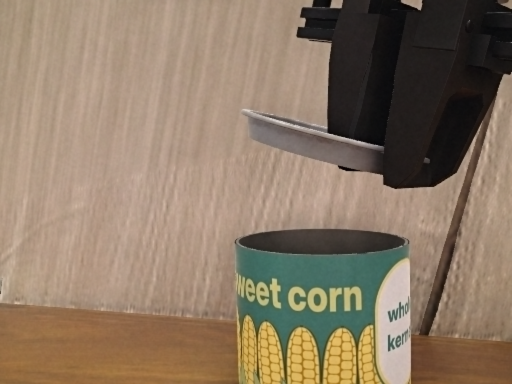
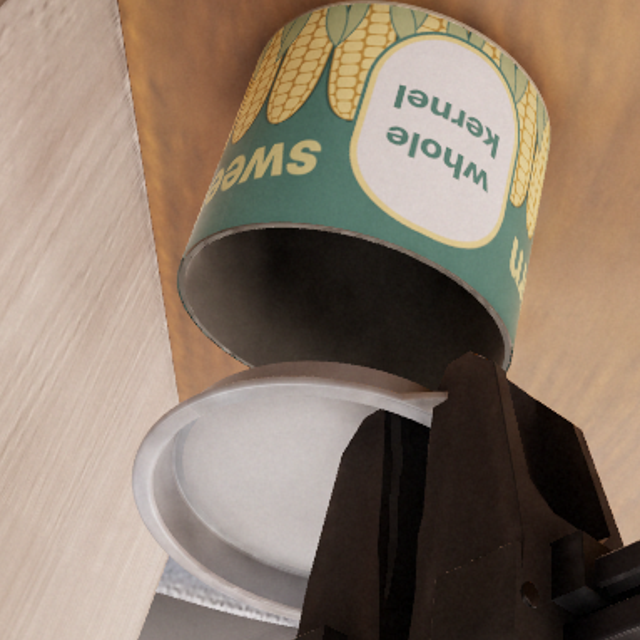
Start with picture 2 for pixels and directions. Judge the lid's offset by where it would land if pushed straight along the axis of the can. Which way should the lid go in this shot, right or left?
It should go left.
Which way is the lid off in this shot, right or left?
It's off to the right.
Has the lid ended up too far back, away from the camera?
No
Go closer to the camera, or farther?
Farther.
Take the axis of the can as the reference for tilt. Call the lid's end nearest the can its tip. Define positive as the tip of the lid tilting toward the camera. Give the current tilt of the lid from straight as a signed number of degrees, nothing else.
-17
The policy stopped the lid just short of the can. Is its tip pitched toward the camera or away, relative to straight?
Its tip is pitched away from the camera.
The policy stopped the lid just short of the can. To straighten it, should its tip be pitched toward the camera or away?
Its tip should be pitched toward the camera.
